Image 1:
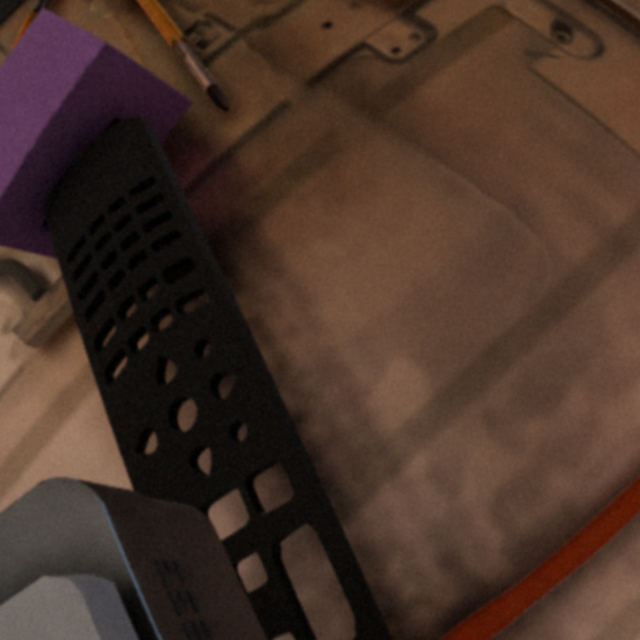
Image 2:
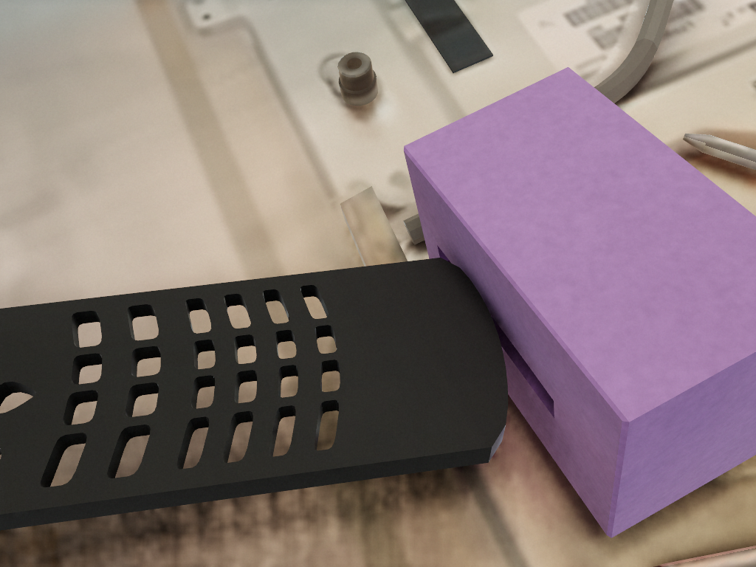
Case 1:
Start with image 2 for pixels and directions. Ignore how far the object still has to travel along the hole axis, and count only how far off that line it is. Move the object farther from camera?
Yes
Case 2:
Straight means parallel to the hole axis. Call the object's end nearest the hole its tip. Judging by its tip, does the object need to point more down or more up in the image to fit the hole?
up
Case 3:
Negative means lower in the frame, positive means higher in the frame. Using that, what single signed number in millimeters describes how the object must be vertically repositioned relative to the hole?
+4.7 mm
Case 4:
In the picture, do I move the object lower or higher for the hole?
Move it higher in the picture.
